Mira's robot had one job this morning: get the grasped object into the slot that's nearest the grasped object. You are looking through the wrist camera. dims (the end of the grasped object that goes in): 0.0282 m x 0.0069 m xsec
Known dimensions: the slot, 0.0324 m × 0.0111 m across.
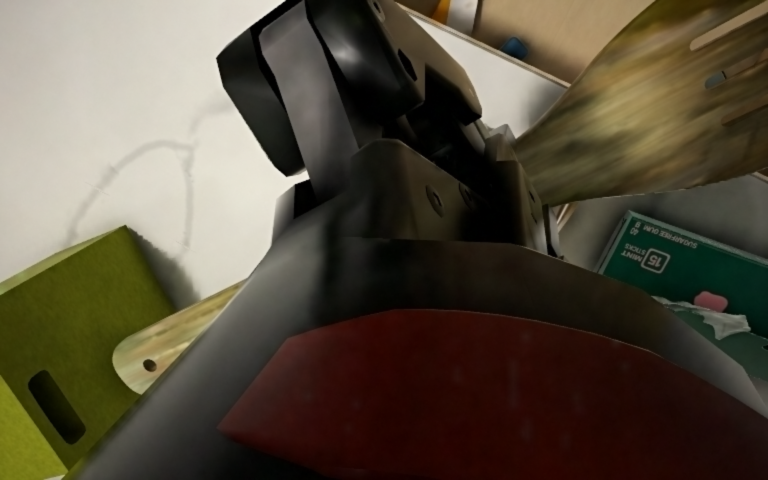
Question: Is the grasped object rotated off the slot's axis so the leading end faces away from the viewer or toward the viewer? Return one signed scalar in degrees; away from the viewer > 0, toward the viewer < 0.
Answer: 1
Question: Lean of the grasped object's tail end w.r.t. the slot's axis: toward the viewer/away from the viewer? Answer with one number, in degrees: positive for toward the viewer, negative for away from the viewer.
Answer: 1
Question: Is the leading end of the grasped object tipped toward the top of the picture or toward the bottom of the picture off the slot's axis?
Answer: down
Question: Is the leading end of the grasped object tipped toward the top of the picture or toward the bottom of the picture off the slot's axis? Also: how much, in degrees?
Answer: down, 8°
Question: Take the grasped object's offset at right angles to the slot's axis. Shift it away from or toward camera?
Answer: Toward
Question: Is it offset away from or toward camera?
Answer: Away
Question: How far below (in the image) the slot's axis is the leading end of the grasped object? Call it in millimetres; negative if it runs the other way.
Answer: -4.9
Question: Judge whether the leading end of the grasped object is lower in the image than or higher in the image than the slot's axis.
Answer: higher
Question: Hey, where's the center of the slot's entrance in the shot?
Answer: (57, 408)
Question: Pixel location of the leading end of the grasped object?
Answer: (124, 376)
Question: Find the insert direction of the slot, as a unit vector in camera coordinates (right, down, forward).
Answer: [-0.90, 0.30, 0.30]
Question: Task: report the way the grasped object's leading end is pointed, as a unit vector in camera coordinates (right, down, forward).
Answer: [-0.85, 0.43, 0.31]
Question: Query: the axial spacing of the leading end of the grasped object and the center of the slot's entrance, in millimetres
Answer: 15.6 mm
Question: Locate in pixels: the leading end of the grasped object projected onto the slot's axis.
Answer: (86, 399)
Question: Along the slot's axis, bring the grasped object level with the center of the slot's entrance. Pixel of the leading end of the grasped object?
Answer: (97, 384)
